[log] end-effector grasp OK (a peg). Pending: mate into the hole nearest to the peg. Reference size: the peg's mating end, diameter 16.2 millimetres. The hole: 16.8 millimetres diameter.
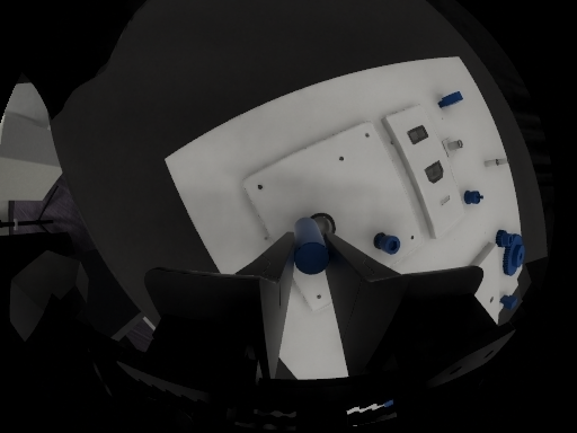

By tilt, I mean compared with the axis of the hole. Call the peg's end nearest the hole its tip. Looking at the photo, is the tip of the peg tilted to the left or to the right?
To the right.
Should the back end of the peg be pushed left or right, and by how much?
Right, 5.9°
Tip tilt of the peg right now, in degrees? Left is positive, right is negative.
-5.9°
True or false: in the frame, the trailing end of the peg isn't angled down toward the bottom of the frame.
False
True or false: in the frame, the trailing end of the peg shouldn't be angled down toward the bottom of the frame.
True
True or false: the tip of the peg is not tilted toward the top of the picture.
False
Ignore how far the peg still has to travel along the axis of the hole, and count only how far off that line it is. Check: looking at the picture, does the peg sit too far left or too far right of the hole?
Too far left
